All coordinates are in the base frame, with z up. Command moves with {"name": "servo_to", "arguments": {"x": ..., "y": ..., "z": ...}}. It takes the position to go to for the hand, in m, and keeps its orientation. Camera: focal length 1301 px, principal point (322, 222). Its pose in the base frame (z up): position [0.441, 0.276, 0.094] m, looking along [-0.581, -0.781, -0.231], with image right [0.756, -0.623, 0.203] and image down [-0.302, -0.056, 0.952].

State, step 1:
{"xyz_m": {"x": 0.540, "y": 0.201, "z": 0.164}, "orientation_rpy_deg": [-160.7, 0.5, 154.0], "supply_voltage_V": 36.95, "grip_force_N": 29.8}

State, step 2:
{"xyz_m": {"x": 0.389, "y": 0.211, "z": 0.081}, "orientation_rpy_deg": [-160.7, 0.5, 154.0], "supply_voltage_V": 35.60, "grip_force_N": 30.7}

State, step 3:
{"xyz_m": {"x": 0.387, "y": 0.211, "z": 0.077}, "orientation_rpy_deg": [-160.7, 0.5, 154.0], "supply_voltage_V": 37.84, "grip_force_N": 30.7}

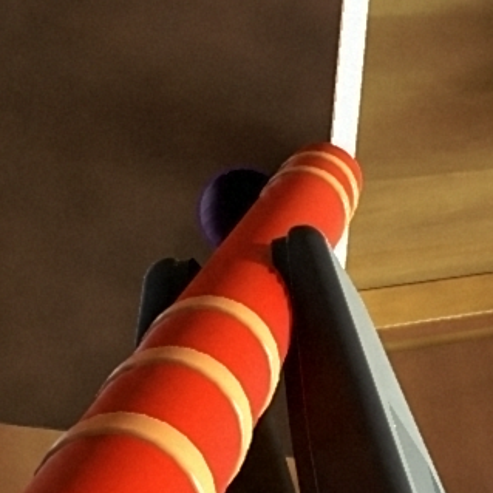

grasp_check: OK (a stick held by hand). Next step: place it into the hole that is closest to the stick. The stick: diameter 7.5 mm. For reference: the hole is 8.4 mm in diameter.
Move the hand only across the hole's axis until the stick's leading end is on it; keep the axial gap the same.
{"name": "servo_to", "arguments": {"x": 0.379, "y": 0.215, "z": 0.078}}
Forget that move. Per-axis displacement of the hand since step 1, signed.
{"x": -0.153, "y": 0.010, "z": -0.087}
